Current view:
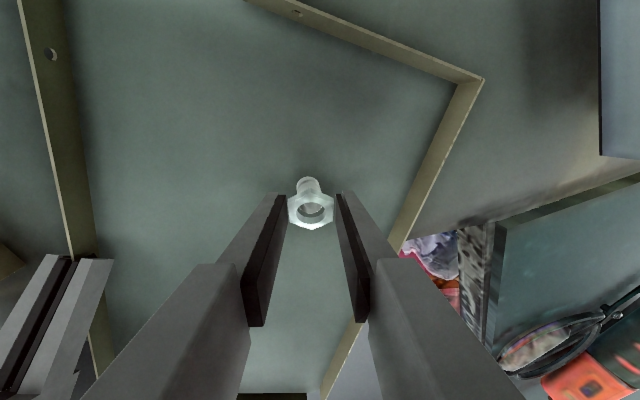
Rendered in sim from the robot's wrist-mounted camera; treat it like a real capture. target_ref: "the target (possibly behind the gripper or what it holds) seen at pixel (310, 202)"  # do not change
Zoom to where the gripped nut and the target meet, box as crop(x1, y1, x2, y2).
crop(270, 150, 370, 250)
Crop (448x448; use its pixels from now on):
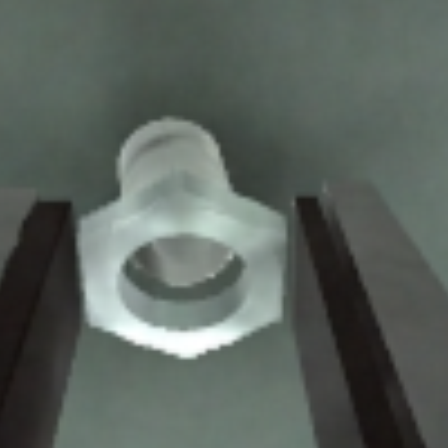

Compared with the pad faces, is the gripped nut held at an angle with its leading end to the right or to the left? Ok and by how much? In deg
Left, 1 deg

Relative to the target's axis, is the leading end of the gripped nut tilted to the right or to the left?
Right

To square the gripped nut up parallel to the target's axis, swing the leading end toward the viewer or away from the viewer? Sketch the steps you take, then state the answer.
If it were straight, the gripped nut would be seen about 27° from end-on
It's seen about 42° from end-on
Its back end leans 42 - 27 = 15° away from the viewer, so its leading end points toward the viewer
Answer: Away
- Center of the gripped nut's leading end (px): (183, 256)
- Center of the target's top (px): (182, 235)
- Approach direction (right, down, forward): [-0.11, -0.41, 0.91]
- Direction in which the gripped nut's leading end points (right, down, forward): [-0.04, -0.64, 0.77]
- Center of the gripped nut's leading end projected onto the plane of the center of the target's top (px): (181, 241)
